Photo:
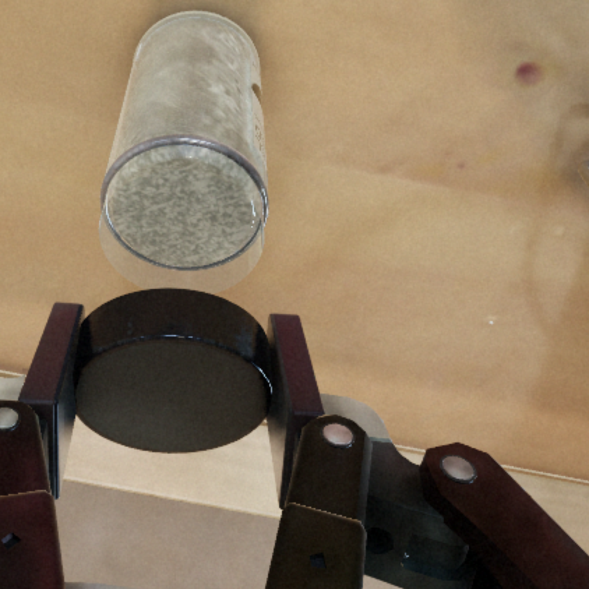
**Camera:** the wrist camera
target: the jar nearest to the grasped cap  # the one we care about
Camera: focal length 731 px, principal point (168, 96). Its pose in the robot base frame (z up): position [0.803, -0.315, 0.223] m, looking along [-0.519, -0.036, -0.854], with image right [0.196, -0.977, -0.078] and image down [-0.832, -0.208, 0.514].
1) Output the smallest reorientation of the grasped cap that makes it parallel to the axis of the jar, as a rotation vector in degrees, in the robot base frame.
[-4, 4, 0]

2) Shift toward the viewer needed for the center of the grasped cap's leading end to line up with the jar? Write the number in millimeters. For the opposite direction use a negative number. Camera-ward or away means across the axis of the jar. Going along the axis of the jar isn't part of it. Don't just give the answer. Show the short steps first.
Leading end at (171, 351), jar at (180, 238)
Gap along the axis ≈ 20.4 mm
Pushed straight on, it lands at (177, 285)
Its miss has a component of 47.6 px away from the viewer
Scale that way ≈ 2.99 px/mm
Offset = 47.6 / 2.99 = 15.9 mm
Answer: 15.9

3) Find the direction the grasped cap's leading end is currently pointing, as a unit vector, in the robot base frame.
[0.07, 0.07, -1.00]

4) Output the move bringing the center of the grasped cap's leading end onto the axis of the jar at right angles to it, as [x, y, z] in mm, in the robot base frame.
[15.7, 2.4, 0.0]

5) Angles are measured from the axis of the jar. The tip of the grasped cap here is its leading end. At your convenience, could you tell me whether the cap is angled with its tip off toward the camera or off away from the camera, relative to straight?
Toward

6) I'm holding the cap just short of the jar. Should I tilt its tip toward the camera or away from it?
Away from the camera.

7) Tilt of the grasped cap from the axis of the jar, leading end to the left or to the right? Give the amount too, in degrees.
Left, 3°

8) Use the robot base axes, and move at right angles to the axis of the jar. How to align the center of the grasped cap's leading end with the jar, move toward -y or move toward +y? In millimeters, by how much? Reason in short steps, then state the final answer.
Move to the right ≈ -0.3 mm, along [0.14, -0.99, 0.00]
Move away from the viewer ≈ -15.9 mm, along [-0.99, -0.14, 0.00]
y: -0.3 × -0.99 + -15.9 × -0.14 = 2.5 mm
Answer: +y, 2.5 mm
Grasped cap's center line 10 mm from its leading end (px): (170, 390)
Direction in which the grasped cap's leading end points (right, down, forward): [0.03, -0.59, 0.81]
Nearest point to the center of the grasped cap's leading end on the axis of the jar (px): (174, 301)
